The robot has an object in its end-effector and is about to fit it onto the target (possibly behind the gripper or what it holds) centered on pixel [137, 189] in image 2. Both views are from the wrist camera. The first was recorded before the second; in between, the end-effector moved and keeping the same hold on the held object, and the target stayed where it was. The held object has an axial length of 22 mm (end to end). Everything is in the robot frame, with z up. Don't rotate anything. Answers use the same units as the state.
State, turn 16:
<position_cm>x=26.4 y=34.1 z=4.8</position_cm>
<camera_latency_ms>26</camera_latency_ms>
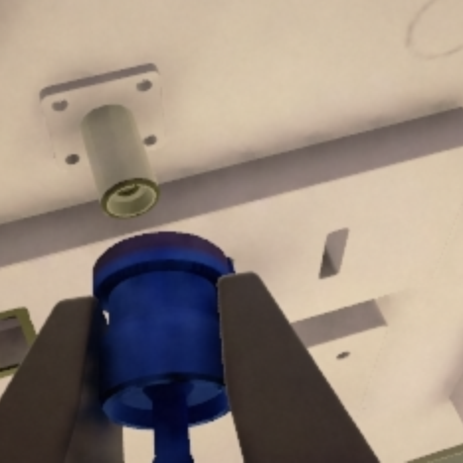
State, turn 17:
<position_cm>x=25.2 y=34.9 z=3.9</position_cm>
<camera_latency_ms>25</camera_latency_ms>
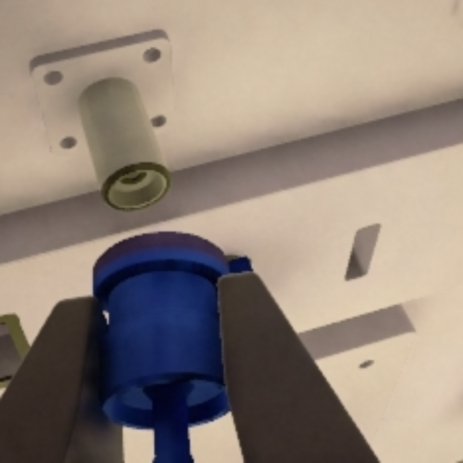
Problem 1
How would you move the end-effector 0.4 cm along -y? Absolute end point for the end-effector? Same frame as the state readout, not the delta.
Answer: x=25.2 y=34.5 z=3.9
